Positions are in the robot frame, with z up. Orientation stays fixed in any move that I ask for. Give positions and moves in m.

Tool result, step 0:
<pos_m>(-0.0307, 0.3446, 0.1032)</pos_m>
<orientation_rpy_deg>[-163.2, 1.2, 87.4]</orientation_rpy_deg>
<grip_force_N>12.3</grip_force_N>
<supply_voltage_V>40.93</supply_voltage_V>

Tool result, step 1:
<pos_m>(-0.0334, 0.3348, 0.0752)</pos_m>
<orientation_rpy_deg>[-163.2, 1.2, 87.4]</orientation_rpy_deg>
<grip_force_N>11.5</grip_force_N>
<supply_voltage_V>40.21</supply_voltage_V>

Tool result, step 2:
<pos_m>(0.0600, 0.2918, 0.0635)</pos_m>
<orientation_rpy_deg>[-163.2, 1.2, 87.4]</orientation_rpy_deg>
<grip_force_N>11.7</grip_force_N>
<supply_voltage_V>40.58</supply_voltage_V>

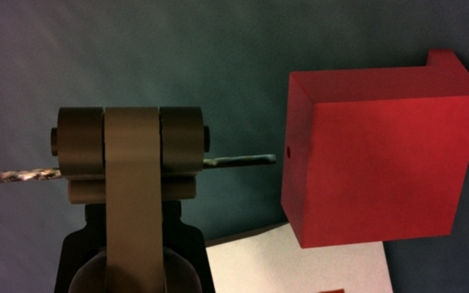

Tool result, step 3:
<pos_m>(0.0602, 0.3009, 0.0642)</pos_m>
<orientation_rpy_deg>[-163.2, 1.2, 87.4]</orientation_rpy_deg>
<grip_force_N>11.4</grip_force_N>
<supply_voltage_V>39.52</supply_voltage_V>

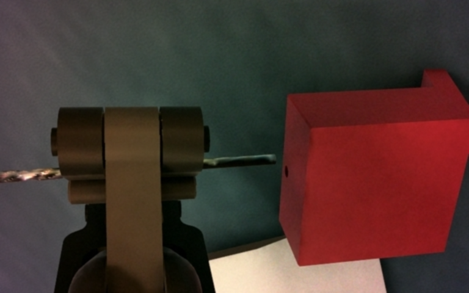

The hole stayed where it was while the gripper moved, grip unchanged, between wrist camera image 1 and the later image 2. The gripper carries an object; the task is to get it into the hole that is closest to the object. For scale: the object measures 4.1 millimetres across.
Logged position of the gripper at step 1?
(-0.0334, 0.3348, 0.0752)
